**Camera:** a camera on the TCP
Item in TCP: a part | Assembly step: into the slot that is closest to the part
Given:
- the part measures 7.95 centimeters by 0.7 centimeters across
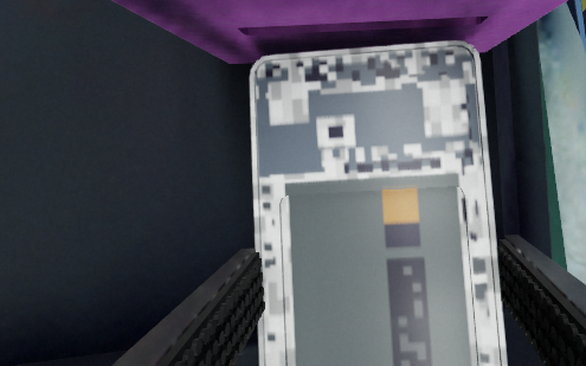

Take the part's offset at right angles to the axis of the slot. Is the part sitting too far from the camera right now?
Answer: Yes

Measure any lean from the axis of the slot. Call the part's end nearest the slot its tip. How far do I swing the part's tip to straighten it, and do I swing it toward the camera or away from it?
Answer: 5°, toward the camera

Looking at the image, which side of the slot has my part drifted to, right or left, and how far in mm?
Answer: Left, 0.6 mm

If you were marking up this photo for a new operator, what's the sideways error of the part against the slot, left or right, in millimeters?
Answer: Left, 0.6 mm
